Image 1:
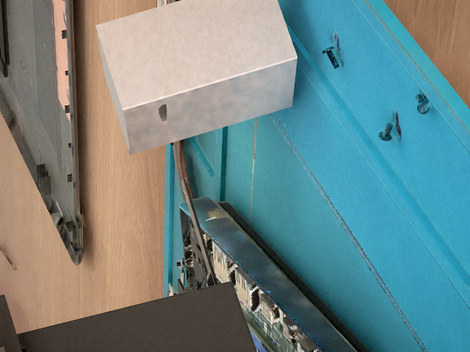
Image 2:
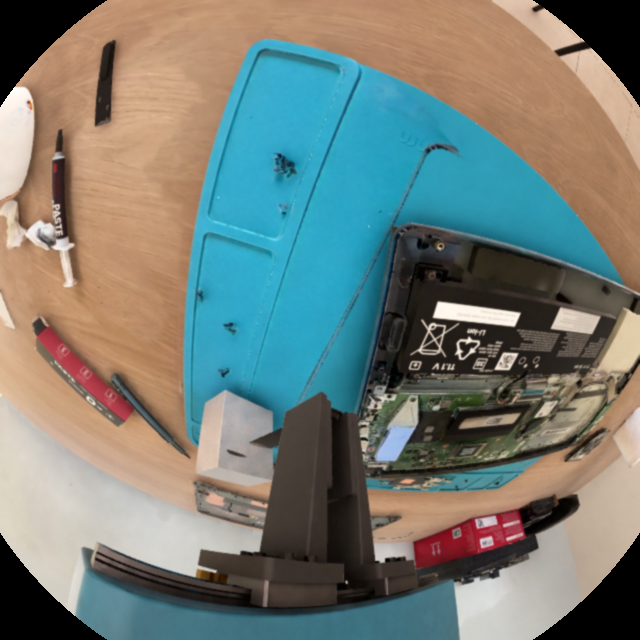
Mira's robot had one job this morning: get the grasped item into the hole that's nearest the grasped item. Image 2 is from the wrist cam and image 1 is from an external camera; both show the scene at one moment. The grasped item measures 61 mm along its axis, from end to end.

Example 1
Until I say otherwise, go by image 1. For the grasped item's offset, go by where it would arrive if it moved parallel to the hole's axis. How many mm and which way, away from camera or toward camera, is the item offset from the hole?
1.8 mm toward the camera.
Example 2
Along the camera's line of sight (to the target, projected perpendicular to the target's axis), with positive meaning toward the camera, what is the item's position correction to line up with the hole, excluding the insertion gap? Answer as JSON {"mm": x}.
{"mm": -1.8}
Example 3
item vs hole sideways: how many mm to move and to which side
0.7 mm, right
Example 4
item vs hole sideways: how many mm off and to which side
0.7 mm, left
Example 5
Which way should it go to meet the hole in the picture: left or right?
Right
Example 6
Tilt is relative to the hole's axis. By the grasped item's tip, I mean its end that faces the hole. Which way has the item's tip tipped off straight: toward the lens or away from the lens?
Away from the lens, by 5°.
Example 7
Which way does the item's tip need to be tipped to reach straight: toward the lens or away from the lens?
Toward the lens, by 5°.
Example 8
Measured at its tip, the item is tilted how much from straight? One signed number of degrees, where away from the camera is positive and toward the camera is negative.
+5°
